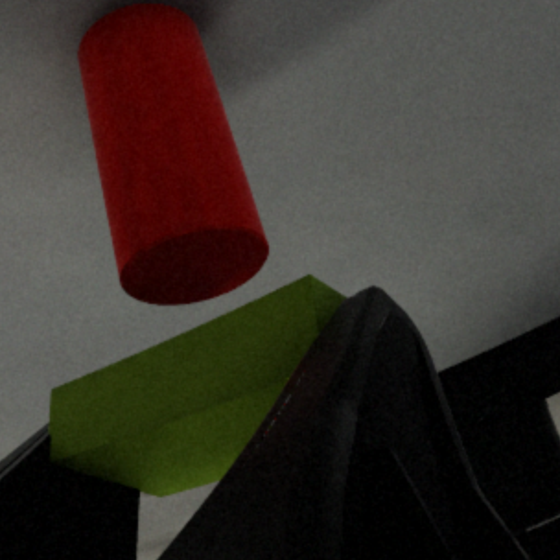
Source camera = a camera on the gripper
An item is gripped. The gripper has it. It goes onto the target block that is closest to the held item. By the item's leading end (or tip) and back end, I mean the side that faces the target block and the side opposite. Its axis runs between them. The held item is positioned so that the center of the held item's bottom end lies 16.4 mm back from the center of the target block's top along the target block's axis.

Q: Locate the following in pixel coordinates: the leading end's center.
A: (221,366)

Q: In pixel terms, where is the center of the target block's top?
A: (195,270)

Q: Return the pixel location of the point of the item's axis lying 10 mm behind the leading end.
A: (225,426)

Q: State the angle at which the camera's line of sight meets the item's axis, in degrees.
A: 64 degrees

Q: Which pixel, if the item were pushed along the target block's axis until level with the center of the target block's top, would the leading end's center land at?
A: (198,275)

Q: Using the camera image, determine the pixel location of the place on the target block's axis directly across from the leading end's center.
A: (219,362)

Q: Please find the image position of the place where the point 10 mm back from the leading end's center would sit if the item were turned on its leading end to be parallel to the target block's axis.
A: (237,426)

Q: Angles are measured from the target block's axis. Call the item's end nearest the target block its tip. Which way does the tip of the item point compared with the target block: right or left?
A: Right

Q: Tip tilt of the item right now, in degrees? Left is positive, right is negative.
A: -10°

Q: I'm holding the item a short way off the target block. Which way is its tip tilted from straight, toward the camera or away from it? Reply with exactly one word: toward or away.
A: away

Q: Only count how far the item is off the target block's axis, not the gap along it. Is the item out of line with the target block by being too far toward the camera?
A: No

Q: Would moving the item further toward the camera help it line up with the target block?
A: Yes
